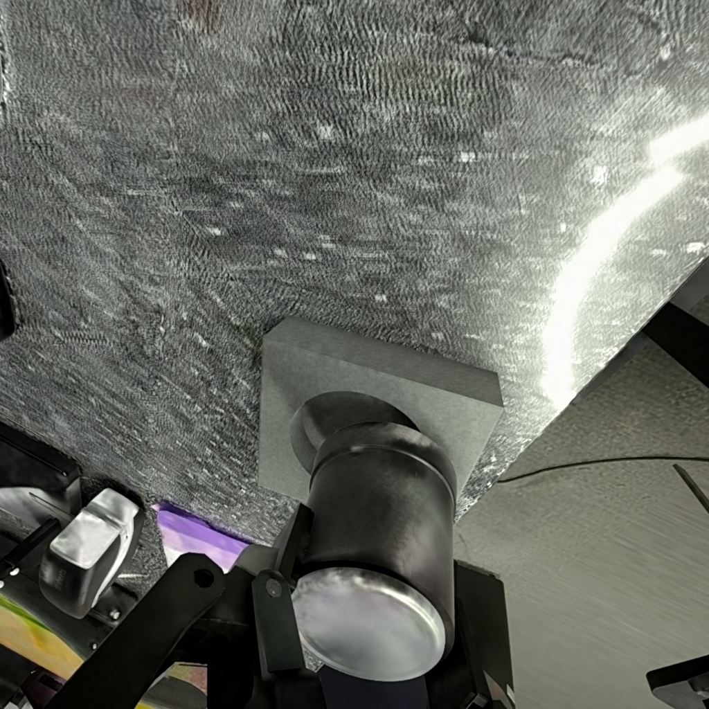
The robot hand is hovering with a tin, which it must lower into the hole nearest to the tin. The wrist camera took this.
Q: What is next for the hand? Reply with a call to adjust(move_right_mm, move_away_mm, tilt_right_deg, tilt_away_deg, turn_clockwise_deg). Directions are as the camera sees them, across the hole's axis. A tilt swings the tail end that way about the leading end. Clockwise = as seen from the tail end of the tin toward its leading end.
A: adjust(-18.4, -3.7, -3, 6, 0)
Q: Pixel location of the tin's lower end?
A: [382, 480]
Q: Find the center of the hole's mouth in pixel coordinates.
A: [356, 450]
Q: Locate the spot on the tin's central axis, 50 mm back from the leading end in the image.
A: [368, 570]
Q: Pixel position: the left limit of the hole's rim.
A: [290, 427]
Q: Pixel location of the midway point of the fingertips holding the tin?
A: [367, 556]
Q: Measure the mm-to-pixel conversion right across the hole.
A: 1.8
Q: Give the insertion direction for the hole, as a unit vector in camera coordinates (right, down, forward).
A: [0.26, -0.45, 0.85]
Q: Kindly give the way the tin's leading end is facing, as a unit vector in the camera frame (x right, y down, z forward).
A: [0.19, -0.38, 0.90]
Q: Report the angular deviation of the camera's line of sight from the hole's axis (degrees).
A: 46 deg
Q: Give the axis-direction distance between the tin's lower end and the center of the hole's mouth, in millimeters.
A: 10.0 mm
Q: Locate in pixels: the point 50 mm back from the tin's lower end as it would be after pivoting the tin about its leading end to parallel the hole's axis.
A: [359, 575]
